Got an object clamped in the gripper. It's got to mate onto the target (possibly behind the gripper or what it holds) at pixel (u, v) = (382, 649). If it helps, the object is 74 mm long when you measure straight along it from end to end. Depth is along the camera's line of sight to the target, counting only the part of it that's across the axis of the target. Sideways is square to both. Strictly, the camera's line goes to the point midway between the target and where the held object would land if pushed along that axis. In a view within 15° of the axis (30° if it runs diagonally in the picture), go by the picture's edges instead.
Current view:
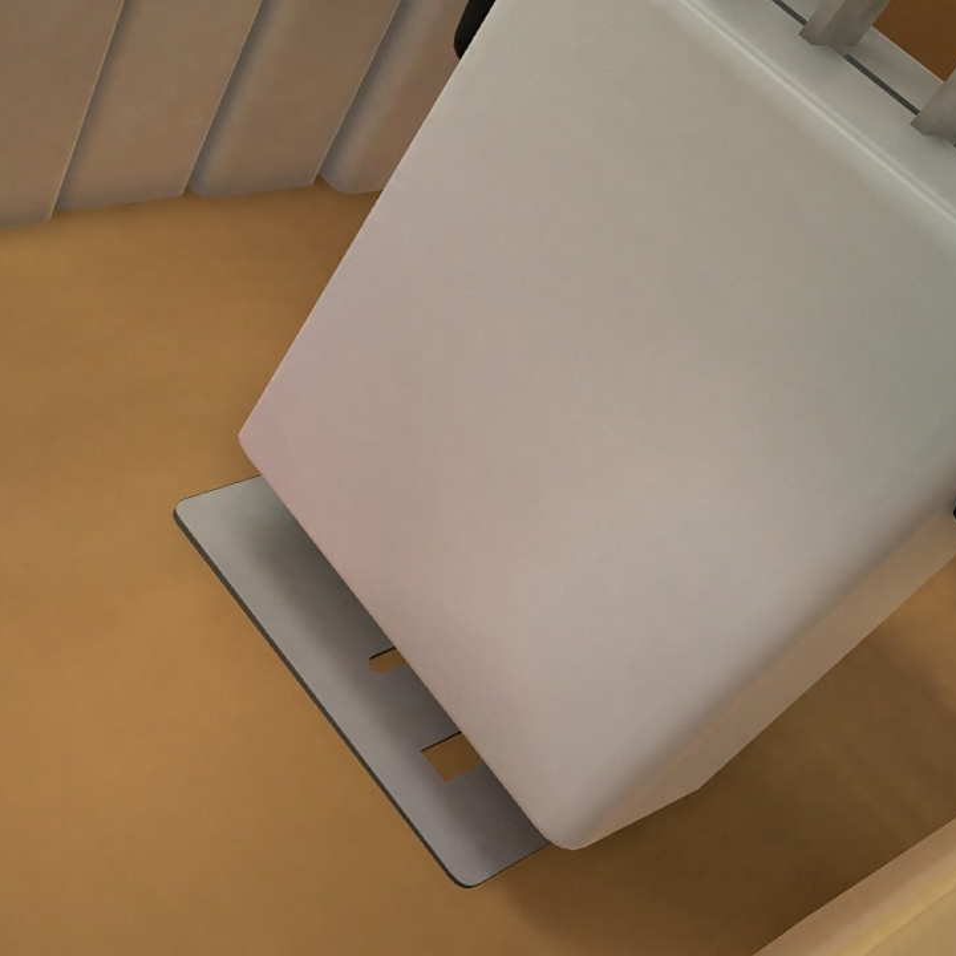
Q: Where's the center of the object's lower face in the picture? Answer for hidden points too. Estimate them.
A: (463, 600)
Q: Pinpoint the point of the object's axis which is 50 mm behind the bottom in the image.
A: (779, 209)
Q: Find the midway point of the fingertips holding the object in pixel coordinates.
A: (706, 284)
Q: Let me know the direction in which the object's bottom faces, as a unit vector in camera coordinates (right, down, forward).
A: [-0.37, 0.68, 0.64]
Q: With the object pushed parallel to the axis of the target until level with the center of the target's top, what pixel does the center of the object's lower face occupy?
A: (416, 663)
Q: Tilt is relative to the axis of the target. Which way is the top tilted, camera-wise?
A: Away from the camera.
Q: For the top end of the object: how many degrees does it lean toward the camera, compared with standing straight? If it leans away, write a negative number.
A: -5°
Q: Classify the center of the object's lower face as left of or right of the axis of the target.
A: right
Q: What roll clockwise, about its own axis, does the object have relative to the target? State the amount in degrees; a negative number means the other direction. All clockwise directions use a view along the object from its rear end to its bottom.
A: 1
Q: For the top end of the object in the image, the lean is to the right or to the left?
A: right
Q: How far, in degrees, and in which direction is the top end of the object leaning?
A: 2° to the right
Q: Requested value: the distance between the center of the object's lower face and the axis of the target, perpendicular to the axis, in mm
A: 3.9 mm
